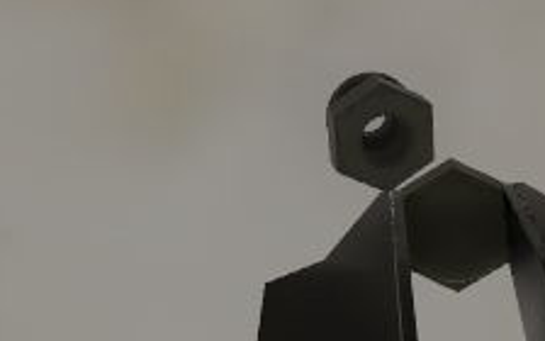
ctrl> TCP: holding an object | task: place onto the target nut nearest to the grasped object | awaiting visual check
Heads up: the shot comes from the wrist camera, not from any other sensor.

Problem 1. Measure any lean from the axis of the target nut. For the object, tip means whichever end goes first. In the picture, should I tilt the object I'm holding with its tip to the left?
Yes

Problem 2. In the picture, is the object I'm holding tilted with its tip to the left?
No

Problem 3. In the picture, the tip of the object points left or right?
right
